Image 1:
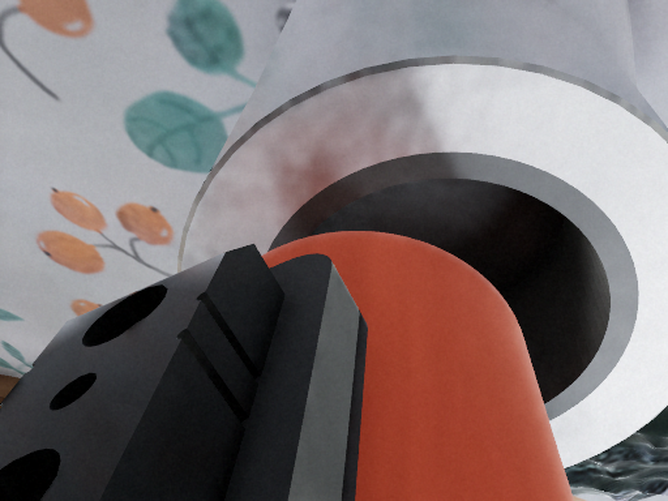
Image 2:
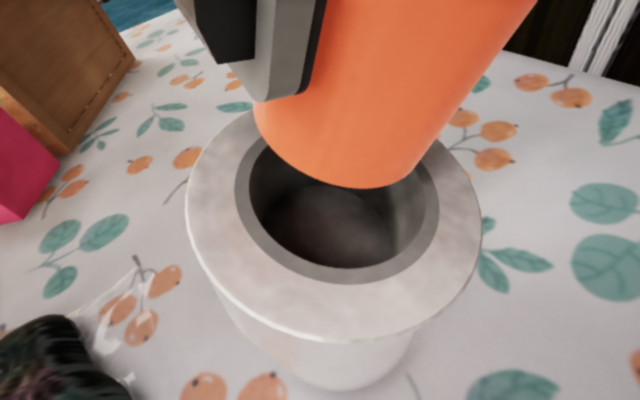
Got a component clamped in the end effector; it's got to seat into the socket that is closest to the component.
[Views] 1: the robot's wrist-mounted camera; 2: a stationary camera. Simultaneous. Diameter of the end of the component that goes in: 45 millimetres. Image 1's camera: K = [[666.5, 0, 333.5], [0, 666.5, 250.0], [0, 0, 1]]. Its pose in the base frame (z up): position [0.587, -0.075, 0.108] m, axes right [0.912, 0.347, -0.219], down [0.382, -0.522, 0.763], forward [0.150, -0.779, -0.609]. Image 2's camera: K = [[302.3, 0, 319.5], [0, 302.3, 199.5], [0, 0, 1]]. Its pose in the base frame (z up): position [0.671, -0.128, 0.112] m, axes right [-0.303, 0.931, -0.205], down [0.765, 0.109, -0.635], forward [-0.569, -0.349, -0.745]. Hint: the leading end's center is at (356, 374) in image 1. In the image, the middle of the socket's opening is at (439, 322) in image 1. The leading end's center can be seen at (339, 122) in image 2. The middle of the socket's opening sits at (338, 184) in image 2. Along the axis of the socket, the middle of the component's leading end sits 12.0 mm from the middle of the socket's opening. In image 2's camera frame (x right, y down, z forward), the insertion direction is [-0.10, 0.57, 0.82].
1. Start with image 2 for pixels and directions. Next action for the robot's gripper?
Tilt the component's back end 7 deg left, pivoting on its leading end. Move the component 3 mm right and 11 mm toward the camera. Then push it straight in.
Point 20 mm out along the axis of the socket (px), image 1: (444, 426)
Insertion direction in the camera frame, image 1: [0.10, -0.56, 0.82]
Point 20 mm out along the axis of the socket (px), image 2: (352, 129)
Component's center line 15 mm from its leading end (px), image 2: (357, 70)
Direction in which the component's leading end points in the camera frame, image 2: [-0.22, 0.55, 0.80]
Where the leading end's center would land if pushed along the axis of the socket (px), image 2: (333, 153)
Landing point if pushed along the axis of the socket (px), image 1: (362, 317)
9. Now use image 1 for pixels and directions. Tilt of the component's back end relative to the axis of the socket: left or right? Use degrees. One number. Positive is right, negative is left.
1
